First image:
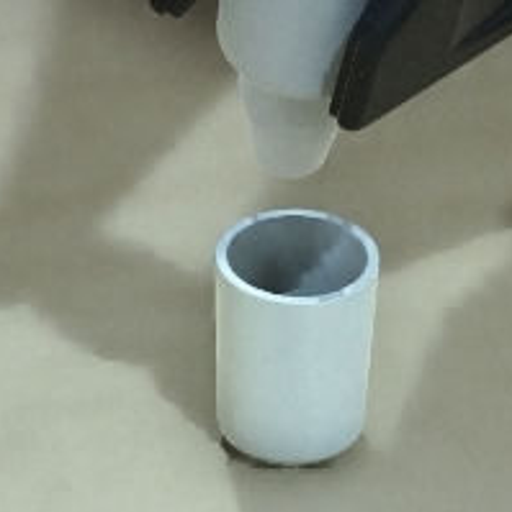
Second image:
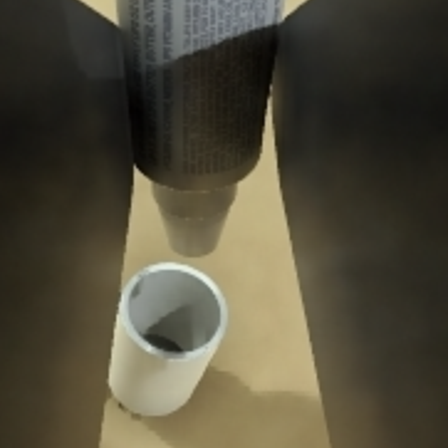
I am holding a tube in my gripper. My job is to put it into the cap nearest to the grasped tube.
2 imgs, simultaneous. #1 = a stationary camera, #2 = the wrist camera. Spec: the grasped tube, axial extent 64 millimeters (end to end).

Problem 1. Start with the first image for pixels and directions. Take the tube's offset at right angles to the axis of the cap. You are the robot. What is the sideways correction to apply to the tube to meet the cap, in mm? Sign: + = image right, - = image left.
+1.2 mm

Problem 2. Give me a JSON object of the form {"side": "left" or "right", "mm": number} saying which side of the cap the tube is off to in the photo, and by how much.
{"side": "left", "mm": 1.2}

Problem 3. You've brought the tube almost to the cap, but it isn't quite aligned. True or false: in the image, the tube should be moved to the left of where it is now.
False

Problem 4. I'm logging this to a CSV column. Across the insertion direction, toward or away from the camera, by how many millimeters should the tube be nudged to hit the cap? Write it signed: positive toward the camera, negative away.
-2.3

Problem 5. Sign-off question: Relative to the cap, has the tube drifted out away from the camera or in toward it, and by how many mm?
In toward the camera, 2.3 mm

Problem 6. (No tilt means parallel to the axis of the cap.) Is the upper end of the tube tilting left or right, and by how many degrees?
Right, 4 degrees

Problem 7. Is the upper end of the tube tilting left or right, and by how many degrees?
Right, 4 degrees

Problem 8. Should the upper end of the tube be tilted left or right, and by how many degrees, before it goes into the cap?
Left, 4 degrees

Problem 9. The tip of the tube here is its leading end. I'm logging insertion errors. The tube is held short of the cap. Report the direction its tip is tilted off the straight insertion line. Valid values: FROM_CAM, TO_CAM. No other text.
FROM_CAM

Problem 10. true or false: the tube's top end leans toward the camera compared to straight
true

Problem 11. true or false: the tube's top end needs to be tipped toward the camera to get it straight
false
